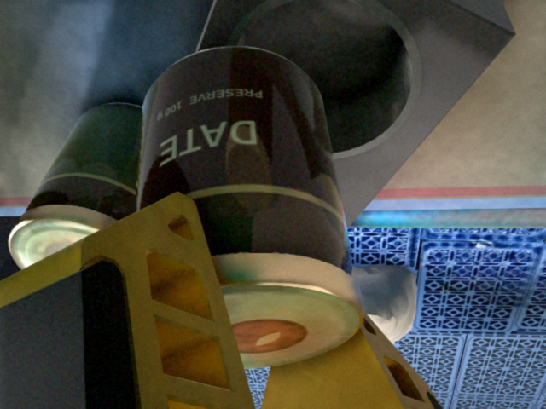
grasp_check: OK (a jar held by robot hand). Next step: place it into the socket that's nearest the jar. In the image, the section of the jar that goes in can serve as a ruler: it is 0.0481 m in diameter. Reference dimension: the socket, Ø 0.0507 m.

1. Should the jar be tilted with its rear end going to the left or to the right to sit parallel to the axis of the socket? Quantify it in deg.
Left, 12°
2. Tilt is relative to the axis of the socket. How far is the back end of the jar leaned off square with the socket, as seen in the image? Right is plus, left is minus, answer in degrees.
12°
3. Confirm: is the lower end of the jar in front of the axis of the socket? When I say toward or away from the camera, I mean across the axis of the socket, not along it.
No
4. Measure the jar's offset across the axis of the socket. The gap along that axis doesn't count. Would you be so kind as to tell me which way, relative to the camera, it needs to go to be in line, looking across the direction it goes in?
Toward the camera
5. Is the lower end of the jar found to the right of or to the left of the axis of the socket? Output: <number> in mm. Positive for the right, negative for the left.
-21.9
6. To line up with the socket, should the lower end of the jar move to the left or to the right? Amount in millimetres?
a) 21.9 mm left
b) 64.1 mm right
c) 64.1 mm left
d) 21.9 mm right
d
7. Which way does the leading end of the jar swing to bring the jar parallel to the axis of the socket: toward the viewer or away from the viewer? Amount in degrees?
Away, 8°
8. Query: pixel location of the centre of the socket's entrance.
(319, 85)
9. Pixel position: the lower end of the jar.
(233, 110)
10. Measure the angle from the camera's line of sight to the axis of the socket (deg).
33°
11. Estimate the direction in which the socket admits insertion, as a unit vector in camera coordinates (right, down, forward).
[0.11, -0.72, 0.68]
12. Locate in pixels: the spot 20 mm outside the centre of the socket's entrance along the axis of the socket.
(315, 129)
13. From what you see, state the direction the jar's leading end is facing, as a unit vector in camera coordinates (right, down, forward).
[-0.08, -0.82, 0.56]
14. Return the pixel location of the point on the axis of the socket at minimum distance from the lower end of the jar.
(316, 110)
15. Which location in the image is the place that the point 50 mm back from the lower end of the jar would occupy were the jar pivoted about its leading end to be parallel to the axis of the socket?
(195, 254)
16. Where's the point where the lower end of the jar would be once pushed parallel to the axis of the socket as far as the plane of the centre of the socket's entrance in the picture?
(240, 85)
